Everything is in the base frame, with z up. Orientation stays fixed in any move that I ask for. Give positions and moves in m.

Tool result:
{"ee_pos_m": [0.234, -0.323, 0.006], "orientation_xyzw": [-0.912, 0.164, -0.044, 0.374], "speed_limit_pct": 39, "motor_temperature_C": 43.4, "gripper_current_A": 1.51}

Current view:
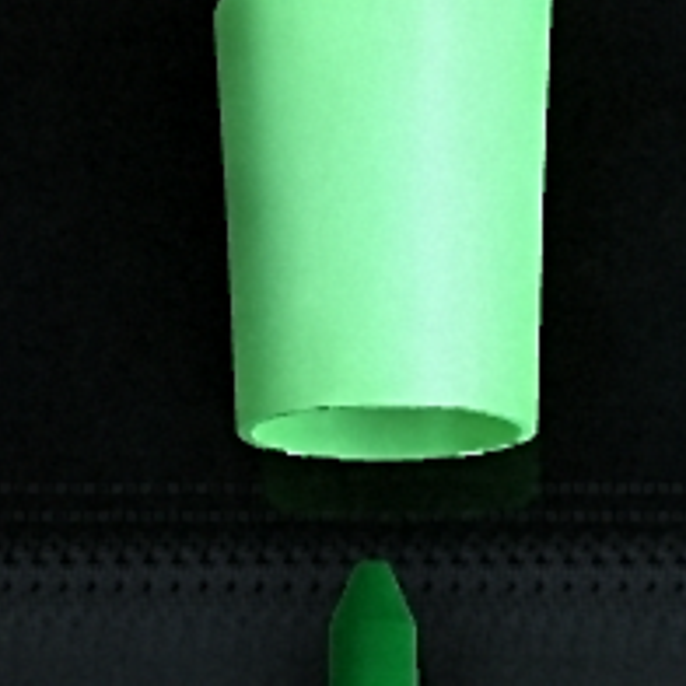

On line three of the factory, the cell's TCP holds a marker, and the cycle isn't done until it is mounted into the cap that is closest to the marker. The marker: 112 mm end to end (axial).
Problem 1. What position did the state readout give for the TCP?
[0.234, -0.323, 0.006]
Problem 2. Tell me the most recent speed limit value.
39%
